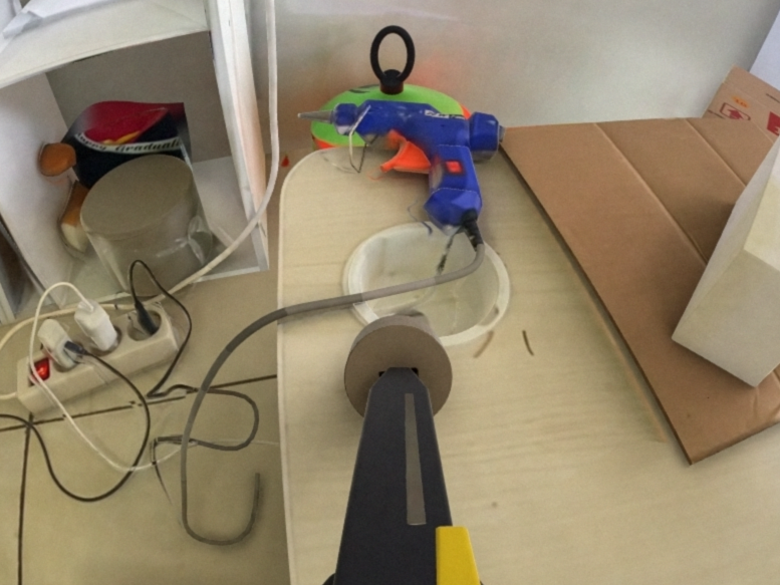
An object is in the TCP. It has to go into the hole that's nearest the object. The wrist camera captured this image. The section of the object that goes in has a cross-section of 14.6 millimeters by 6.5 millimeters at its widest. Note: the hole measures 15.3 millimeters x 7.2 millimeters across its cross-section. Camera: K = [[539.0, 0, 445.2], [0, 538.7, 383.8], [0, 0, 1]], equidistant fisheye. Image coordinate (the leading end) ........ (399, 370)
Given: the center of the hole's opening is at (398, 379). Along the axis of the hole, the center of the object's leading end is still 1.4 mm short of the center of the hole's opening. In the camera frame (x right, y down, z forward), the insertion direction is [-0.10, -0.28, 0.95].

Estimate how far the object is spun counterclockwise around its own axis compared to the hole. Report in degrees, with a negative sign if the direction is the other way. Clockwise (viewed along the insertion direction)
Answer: -7

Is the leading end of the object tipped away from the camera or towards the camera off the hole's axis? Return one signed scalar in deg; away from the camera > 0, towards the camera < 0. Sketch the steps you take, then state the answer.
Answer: Leading end at (399, 370)
50 mm back along its center line: (398, 434)
If it were straight, that would be at (403, 417)
The difference has a component of 17.0 px away from the camera
At about 3.42 px/mm, that's 17.0 / 3.42 = 5.0 mm
Its back end leans asin(5.0 / 50) = 6° that way, so its leading end points towards the camera
So: -6

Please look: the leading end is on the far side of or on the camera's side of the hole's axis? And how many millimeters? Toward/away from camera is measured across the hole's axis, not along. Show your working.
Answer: Leading end at (399, 370), hole at (398, 379)
Gap along the axis ≈ 1.4 mm
Pushed straight in, it lands at (399, 369)
Its miss has a component of 9.5 px towards the camera
Scale that way ≈ 2.65 px/mm
Offset = 9.5 / 2.65 = 3.6 mm
So: Camera's side, 3.6 mm

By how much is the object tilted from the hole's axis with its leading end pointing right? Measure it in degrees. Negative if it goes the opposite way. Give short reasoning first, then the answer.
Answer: Leading end at (399, 370)
50 mm back along its center line: (398, 434)
If it were straight, that would be at (403, 417)
The difference has a component of 5.9 px left
At about 3.65 px/mm, that's 5.9 / 3.65 = 1.6 mm
Its back end leans asin(1.6 / 50) = 2° that way, so its leading end points right
So: +2
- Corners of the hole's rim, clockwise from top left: (376, 372), (418, 366), (420, 385), (378, 390)
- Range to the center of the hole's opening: 19.7 cm
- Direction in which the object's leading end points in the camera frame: [-0.08, -0.37, 0.92]
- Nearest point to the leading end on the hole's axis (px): (398, 380)
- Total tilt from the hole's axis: 6°
